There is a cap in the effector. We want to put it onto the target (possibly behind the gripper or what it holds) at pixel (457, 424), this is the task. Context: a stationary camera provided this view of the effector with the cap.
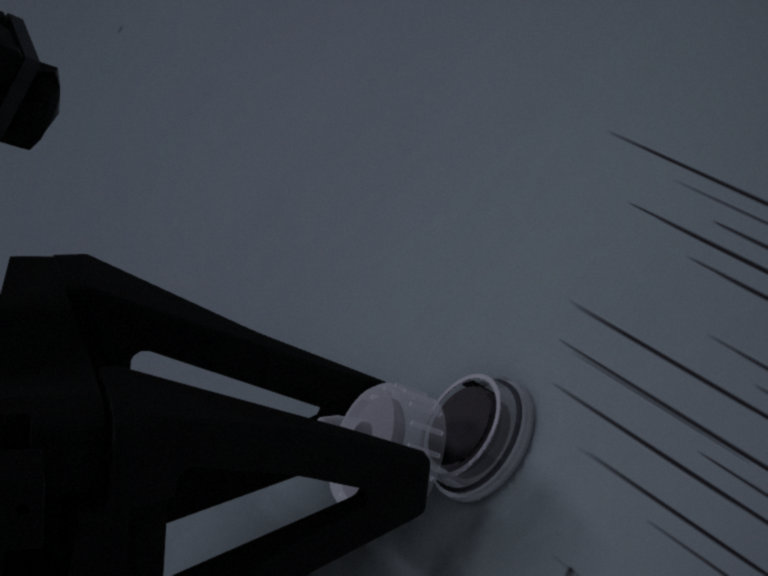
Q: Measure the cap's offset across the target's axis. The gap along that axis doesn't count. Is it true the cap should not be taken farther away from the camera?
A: Yes
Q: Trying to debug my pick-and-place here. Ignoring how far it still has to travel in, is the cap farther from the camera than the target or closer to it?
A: Farther
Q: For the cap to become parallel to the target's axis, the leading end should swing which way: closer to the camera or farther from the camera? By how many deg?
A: farther, 6°
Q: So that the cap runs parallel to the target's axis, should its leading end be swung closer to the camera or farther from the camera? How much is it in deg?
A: farther, 6°
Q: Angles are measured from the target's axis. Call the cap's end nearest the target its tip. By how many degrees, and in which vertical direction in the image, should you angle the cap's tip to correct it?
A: 9° down
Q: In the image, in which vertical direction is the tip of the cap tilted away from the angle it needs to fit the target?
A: Up
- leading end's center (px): (408, 461)
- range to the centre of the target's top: 53.3 cm
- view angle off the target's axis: 55°
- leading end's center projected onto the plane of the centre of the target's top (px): (420, 468)
